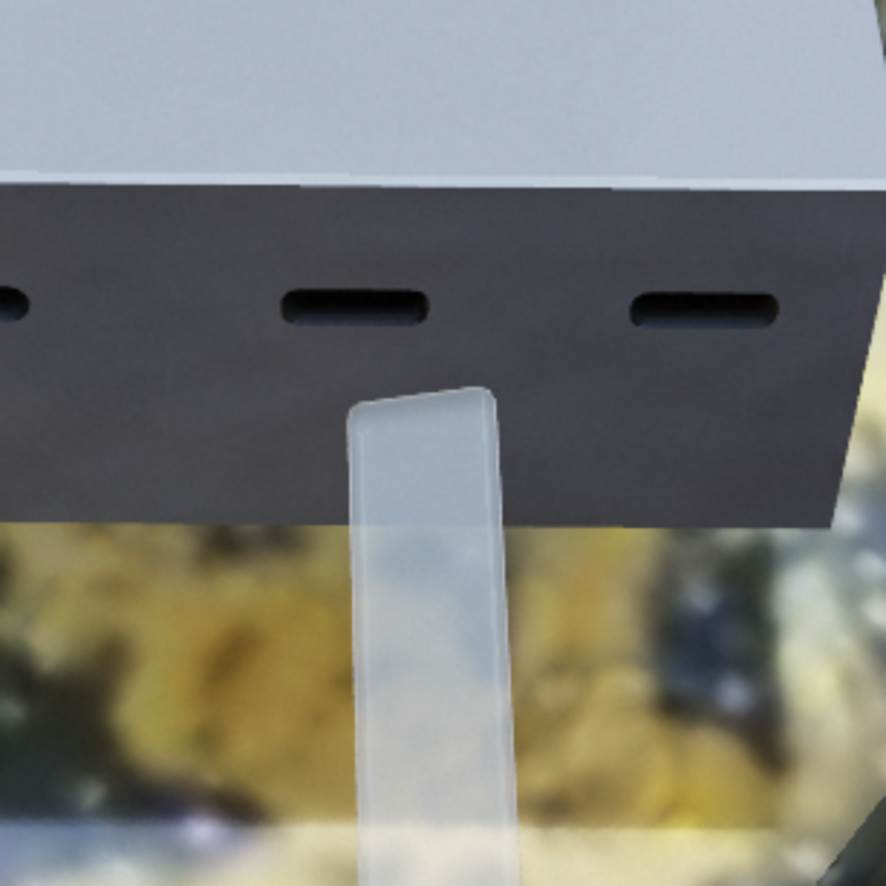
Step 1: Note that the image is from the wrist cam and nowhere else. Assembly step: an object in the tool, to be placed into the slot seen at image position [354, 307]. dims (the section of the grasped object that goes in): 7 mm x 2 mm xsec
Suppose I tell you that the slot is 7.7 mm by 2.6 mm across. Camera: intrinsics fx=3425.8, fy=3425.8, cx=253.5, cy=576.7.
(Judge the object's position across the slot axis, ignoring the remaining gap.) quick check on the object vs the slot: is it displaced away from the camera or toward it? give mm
toward the camera, 8.1 mm
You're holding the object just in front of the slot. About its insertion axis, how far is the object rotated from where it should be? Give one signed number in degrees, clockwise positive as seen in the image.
-14°
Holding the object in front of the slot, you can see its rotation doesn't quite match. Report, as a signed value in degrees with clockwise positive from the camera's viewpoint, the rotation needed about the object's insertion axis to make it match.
+14 degrees
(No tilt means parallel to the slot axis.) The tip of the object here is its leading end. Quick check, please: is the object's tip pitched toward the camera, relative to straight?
Yes
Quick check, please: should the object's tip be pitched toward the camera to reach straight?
No
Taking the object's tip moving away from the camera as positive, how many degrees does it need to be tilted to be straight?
8°
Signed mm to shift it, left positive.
3.1 mm
